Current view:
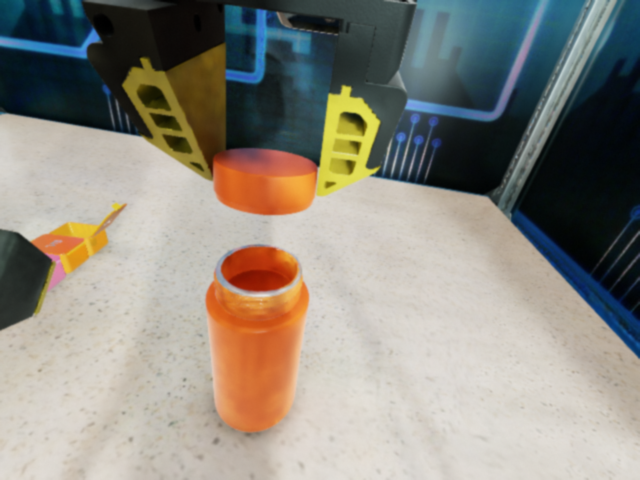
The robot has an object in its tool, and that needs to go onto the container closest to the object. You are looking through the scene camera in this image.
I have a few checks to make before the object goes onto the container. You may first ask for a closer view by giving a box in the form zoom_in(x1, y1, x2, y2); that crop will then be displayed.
zoom_in(140, 130, 340, 330)
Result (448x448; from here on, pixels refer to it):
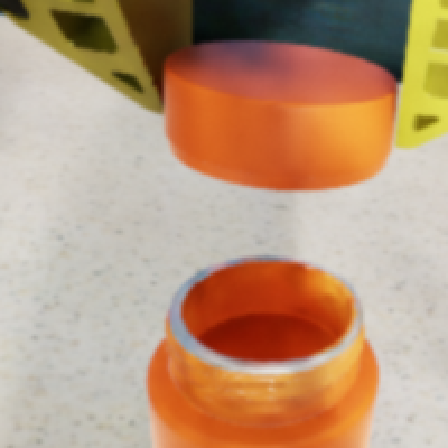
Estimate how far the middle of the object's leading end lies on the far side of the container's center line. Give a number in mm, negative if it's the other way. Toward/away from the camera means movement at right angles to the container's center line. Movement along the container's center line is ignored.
27.8
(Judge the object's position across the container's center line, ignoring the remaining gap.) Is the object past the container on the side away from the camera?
Yes
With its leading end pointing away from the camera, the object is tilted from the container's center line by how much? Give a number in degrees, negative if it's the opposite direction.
-2
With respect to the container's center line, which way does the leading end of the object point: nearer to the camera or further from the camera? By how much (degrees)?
Nearer, 2°
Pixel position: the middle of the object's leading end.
(281, 146)
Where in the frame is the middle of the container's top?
(269, 305)
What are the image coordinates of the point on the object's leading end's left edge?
(169, 137)
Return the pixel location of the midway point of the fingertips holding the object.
(287, 122)
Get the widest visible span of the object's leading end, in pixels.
220 px
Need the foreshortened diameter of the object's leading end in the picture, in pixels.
78 px
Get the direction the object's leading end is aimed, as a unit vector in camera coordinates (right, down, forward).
[-0.14, 0.87, 0.48]
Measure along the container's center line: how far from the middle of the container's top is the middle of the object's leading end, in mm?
25.5 mm
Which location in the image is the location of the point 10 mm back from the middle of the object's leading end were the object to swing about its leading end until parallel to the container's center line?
(283, 105)
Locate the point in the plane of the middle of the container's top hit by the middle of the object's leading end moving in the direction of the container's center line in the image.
(278, 239)
